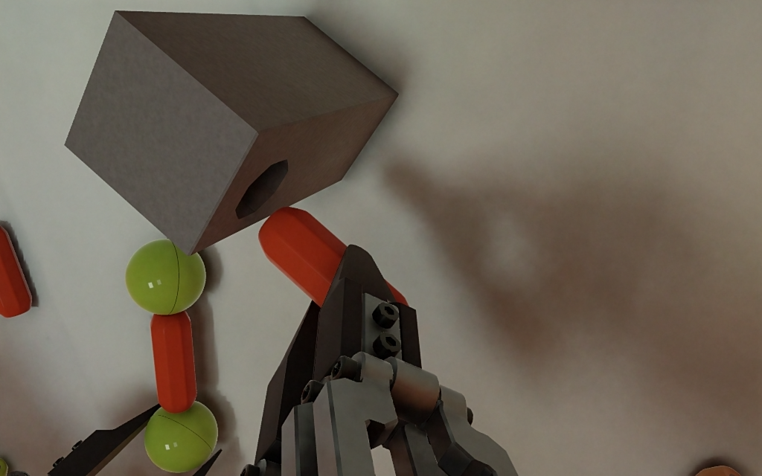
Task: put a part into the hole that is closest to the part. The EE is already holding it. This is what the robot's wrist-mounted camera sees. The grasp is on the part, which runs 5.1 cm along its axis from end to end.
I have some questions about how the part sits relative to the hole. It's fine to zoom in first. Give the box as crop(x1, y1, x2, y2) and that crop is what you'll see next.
crop(170, 160, 340, 330)
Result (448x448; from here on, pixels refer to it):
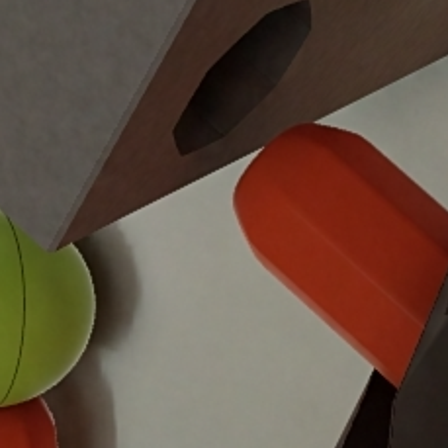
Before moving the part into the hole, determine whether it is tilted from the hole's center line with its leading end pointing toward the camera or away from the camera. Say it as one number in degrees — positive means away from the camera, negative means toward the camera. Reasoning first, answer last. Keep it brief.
If it were straight, the part would be seen about 75° from end-on
It's seen about 72° from end-on
Its tail end leans 75 - 72 = 3° toward the camera, so its leading end points away from the camera
Answer: 3
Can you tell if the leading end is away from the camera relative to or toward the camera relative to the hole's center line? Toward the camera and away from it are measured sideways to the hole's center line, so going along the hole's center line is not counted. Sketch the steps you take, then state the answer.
Leading end at (270, 163), hole at (244, 78)
Gap along the axis ≈ 6.6 mm
Pushed straight in, it lands at (227, 126)
Its miss has a component of 19.4 px away from the camera
Scale that way ≈ 2.63 px/mm
Offset = 19.4 / 2.63 = 7.4 mm
Answer: Away
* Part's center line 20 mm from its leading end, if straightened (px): (401, 277)
